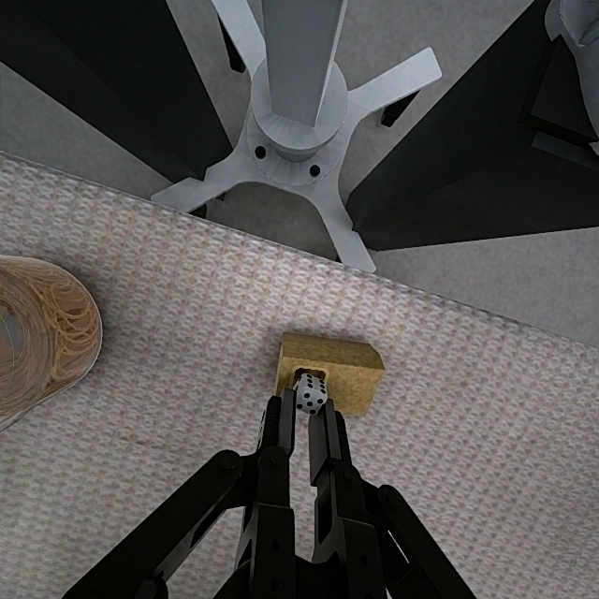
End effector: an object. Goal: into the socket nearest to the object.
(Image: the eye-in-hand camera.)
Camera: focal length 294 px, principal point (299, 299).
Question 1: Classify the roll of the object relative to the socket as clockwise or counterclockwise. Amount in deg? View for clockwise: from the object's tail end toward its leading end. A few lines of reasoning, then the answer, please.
Across its leading end, its midline runs from (297, 379) to (319, 389)
Matched to the socket, that would run from (295, 383) to (321, 386)
So it's rolled about 19° clockwise
Answer: Clockwise, 19°
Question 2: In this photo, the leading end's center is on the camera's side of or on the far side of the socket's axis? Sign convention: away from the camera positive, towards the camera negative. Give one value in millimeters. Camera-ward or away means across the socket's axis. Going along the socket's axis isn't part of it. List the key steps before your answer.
Leading end at (308, 384), socket at (308, 380)
Gap along the axis ≈ 3.1 mm
Pushed straight in, it lands at (308, 380)
Its miss has a component of 0.2 px away from the camera
Scale that way ≈ 1.27 px/mm
Offset = 0.2 / 1.27 = 0.2 mm
Answer: +0.2
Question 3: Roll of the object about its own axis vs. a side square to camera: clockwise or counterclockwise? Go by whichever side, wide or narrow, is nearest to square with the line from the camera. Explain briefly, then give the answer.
Across its leading end, its midline runs from (297, 379) to (319, 389)
Square to the camera, that would run from (295, 385) to (321, 383)
So it's rolled about 33° clockwise
Answer: Clockwise
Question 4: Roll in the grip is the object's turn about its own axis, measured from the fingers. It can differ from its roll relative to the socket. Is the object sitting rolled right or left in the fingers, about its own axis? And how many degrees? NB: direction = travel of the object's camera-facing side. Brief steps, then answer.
Across its leading end, its midline runs from (297, 379) to (319, 389)
Square in the fingers, that would run from (296, 381) to (320, 387)
So it's rolled about 10° right
Answer: Right, 10°
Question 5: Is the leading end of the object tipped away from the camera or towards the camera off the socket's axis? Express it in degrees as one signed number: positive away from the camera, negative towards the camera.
+8
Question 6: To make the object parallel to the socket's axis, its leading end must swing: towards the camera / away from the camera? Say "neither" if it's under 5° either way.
Towards
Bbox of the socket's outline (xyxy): [291, 367, 326, 393]
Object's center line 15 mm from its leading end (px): (309, 403)
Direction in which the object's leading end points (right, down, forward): [-0.02, -0.38, 0.93]
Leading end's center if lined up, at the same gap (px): (308, 384)
